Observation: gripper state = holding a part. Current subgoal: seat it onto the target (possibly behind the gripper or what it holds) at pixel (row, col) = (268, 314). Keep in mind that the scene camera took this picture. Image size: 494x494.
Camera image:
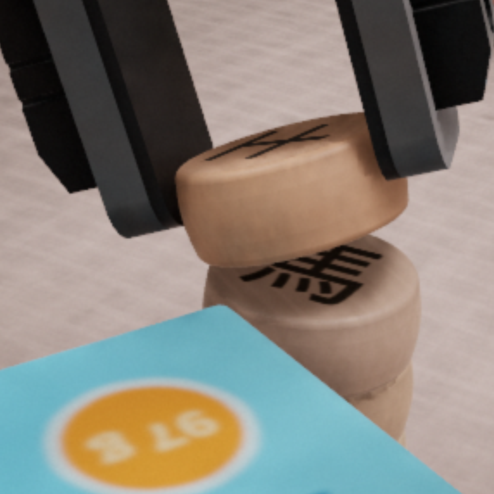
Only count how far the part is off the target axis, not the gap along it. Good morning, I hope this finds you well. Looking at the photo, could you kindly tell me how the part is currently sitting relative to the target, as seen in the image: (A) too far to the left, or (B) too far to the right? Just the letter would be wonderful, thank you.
A

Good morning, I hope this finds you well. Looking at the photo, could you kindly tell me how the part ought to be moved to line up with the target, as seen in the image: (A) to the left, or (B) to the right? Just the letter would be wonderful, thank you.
B

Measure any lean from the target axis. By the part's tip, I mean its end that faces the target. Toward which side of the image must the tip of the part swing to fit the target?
Left

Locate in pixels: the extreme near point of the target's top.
(312, 322)

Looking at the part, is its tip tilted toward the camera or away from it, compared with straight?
toward

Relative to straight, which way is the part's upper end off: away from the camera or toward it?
Its upper end is off away from the camera.

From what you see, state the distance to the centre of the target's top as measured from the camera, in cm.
16.2 cm

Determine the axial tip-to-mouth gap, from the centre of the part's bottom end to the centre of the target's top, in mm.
6

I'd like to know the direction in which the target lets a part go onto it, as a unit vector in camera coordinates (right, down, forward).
[-0.06, 0.89, 0.45]

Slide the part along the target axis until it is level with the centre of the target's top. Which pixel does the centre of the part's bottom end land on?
(303, 276)

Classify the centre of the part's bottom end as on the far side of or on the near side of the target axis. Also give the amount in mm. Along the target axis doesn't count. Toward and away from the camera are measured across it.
2 mm to the near side

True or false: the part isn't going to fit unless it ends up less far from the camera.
False
